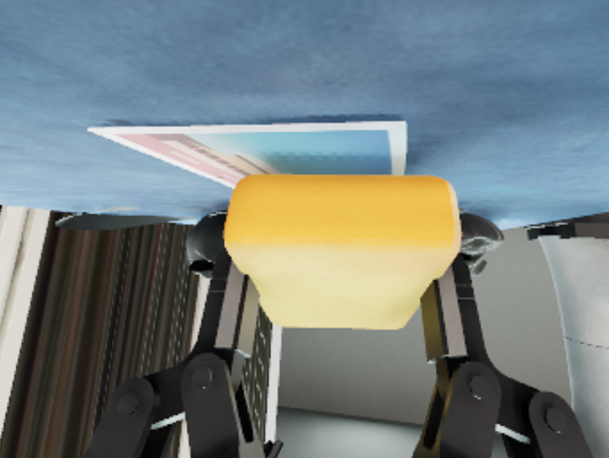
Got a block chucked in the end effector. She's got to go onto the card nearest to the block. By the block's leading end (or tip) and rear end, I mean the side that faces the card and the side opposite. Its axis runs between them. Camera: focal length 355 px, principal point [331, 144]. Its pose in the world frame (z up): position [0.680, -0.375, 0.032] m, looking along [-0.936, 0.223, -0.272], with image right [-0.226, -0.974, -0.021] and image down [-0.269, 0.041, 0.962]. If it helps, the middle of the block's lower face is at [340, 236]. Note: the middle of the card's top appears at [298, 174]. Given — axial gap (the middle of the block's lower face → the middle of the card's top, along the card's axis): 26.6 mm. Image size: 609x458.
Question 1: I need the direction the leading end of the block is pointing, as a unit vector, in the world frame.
[-0.37, 0.08, -0.93]

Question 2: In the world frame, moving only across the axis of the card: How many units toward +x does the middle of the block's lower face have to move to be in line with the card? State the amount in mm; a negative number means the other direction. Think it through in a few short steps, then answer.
Move to the right ≈ -19.5 mm, along [-0.26, -0.97, 0.00]
Move away from the viewer ≈ 0.3 mm, along [-0.97, 0.26, 0.00]
x: -19.5 × -0.26 + 0.3 × -0.97 = 4.8 mm
Final answer: 4.8

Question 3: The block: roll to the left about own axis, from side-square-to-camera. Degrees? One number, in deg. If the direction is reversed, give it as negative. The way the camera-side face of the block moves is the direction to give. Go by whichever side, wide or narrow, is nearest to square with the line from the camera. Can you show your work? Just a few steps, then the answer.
Across its leading end, its midline runs from [265, 234] to [414, 237]
Square to the camera, that would run from [265, 235] to [415, 237]
So it's rolled about 1° to the right
Final answer: -1

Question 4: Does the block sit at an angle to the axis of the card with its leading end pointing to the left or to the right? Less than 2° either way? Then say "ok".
ok

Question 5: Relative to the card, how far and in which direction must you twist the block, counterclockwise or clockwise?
Twist it 7° counterclockwise.

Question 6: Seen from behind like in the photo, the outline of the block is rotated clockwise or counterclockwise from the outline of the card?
clockwise

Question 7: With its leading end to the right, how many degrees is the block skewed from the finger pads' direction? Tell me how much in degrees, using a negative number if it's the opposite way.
0

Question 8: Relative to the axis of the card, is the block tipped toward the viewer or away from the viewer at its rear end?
Toward

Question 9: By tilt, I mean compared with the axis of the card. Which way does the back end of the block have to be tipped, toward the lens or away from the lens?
Away from the lens

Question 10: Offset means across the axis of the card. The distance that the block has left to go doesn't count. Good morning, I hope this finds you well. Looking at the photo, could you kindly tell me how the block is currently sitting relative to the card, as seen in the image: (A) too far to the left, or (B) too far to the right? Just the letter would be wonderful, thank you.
B

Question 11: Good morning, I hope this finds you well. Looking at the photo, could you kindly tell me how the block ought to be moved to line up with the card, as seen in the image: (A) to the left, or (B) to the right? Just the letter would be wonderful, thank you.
A

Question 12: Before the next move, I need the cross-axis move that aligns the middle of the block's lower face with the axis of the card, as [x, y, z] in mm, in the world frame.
[4.8, 18.9, 0.0]

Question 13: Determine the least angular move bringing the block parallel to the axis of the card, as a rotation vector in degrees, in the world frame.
[-5, -21, 0]

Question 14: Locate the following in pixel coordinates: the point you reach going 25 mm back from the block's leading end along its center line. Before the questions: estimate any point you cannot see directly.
[339, 297]

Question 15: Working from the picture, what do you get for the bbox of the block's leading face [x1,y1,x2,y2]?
[241, 168, 444, 276]

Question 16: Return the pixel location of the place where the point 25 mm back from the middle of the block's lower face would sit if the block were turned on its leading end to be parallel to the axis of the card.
[339, 298]

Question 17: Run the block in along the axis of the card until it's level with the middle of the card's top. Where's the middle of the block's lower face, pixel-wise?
[340, 175]
